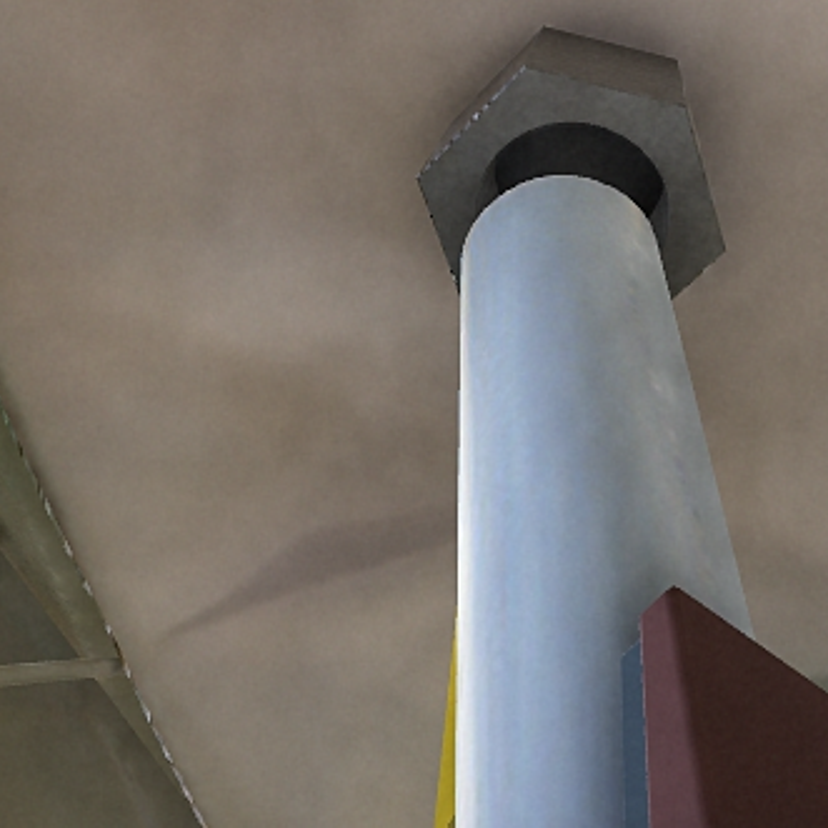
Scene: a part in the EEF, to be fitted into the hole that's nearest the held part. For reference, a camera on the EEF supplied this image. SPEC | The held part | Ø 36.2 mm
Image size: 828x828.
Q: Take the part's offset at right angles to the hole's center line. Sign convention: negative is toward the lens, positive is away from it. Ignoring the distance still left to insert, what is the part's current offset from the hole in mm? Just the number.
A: 6.0
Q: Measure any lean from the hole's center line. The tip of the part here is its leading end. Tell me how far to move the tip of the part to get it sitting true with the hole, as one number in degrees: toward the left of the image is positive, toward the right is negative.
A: -9°
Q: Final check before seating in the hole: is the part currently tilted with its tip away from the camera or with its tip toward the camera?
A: It is tilted with its tip 5° toward the camera.
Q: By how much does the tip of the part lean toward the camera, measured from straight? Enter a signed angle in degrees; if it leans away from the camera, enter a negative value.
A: 5°
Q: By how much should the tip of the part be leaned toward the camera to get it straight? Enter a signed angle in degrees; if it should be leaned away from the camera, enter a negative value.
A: -5°
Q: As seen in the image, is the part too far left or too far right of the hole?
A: Too far left
